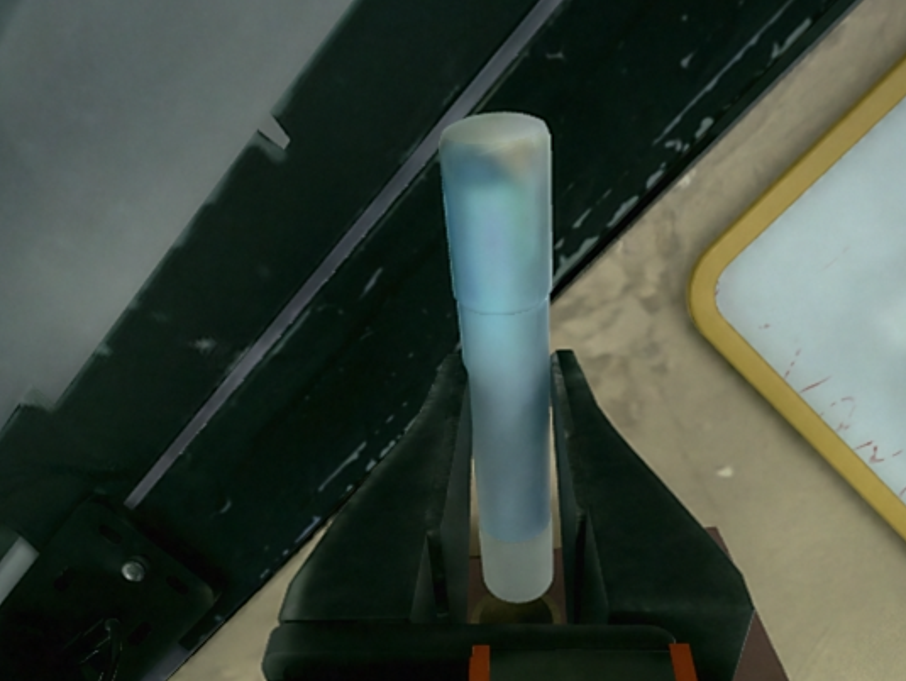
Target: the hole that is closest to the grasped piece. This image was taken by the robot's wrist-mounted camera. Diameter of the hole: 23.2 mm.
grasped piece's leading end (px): [518, 578]
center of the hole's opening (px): [515, 621]
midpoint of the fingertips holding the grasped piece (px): [508, 399]
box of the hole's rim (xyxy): [478, 590, 553, 654]
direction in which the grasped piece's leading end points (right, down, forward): [0.08, 0.77, 0.63]

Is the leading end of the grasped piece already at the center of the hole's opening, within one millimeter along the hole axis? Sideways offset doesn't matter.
no
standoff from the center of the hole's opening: 18.7 mm
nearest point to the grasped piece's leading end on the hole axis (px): [511, 584]
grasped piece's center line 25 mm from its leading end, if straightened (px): [513, 522]
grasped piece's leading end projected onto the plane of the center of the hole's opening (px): [521, 614]

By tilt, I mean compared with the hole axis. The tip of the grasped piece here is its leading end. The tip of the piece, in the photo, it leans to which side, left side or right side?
left

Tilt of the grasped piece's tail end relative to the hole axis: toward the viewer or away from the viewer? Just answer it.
away

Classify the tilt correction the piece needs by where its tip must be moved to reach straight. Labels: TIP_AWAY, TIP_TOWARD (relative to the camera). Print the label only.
TIP_AWAY

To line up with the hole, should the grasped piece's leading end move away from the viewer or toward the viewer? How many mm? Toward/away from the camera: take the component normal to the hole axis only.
toward, 2.2 mm
